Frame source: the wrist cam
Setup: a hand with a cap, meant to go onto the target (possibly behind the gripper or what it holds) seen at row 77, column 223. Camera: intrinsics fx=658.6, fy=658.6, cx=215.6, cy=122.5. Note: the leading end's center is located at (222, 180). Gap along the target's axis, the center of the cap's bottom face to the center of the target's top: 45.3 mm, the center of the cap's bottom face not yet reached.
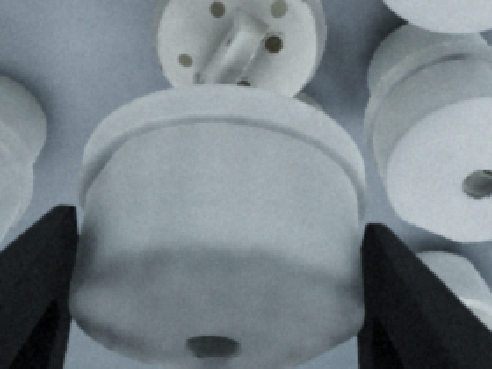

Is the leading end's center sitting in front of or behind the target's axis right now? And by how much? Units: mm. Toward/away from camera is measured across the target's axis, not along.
In front, 2 mm
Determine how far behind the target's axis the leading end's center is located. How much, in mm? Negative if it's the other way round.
-2
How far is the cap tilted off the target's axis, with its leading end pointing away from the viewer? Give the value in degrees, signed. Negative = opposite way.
-18
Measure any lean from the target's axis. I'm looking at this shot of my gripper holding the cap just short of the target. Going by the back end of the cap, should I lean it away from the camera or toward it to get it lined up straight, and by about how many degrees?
Toward the camera, 18°
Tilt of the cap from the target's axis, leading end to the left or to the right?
Left
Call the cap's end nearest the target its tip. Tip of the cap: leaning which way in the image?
Left
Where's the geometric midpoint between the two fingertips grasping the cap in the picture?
(218, 241)
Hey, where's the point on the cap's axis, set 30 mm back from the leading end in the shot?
(213, 340)
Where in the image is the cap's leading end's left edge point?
(83, 168)
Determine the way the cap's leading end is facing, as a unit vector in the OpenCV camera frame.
[0.05, -0.75, 0.66]
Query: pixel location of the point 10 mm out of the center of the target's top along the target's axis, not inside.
(221, 97)
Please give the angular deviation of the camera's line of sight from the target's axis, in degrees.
27 degrees
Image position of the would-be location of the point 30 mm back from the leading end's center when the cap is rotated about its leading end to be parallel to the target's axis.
(209, 303)
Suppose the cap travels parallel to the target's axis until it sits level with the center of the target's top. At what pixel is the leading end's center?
(234, 71)
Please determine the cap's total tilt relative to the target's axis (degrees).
18 degrees
